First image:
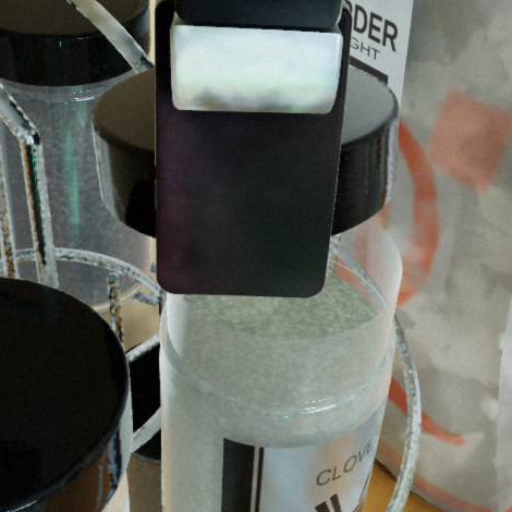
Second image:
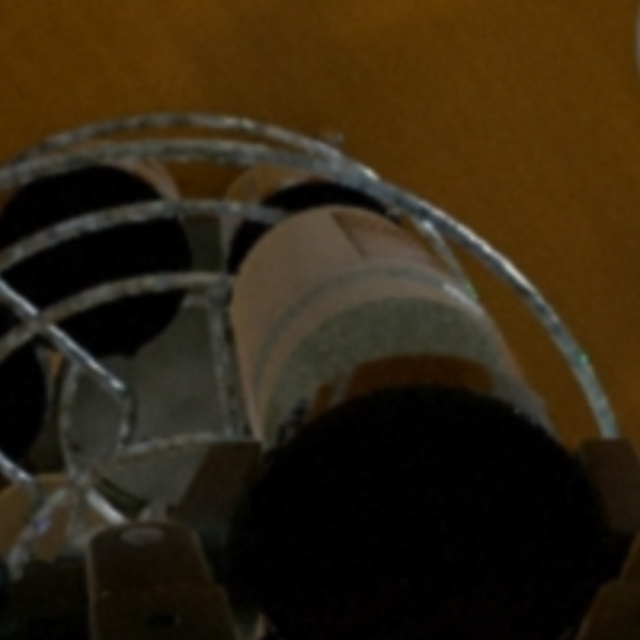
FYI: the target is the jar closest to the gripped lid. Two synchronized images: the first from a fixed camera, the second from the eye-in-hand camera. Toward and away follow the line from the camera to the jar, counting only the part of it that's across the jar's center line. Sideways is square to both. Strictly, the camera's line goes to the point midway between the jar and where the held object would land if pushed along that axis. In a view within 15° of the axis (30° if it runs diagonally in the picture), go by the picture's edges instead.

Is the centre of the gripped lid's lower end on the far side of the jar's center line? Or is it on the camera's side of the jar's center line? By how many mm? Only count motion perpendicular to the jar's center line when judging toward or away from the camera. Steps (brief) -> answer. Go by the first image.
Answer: The first image: leading end at (249, 177), jar at (279, 319)
The second image: leading end at (421, 510), jar at (385, 402)
Let g be the gap along the axis, d the offset away from the first image's camera, and s the offset to the right in the first image
s ≈ -6.8 mm
In the first image it looks 21.2 mm out along the axis: 0.72 g + 0.69 d + 0.02 s = 21.2
In the second image it looks -2.9 mm across the axis (right is positive): -0.86 d + 0.51 s = -2.9
Solving: g = 30.3 mm, d = -0.7 mm
So: Camera's side, 0.7 mm

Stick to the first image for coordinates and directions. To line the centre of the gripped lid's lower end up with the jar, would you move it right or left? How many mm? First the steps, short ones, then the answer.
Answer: Leading end at (249, 177), jar at (279, 319)
Gap along the axis ≈ 30.2 mm
Pushed straight on, it lands at (241, 319)
Its miss has a component of 38.7 px left
Scale that way ≈ 5.66 px/mm
Offset = 38.7 / 5.66 = 6.8 mm
So: Right, 6.8 mm

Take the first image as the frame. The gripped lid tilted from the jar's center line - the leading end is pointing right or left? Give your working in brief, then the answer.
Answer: Leading end at (249, 177)
10 mm back along its center line: (246, 116)
If it were straight, that would be at (252, 121)
The difference has a component of 6.6 px left
At about 6.77 px/mm, that's 6.6 / 6.77 = 1.0 mm
Its rear end leans asin(1.0 / 10) = 6° that way, so its leading end points right
So: Right

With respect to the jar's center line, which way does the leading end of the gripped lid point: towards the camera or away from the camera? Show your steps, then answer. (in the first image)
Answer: Leading end at (249, 177)
10 mm back along its center line: (246, 116)
If it were straight, that would be at (252, 121)
The difference has a component of 5.3 px away from the camera
At about 3.51 px/mm, that's 5.3 / 3.51 = 1.5 mm
Its rear end leans asin(1.5 / 10) = 9° that way, so its leading end points towards the camera
So: Towards
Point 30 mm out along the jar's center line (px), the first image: (293, 179)
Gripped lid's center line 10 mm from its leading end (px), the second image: (422, 544)
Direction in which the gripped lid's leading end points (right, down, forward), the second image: [-0.02, -0.35, 0.93]
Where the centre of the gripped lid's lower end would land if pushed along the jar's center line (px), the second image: (388, 444)

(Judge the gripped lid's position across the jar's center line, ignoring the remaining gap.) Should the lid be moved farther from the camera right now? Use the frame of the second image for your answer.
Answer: No

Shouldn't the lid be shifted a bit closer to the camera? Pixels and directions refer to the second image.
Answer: Yes
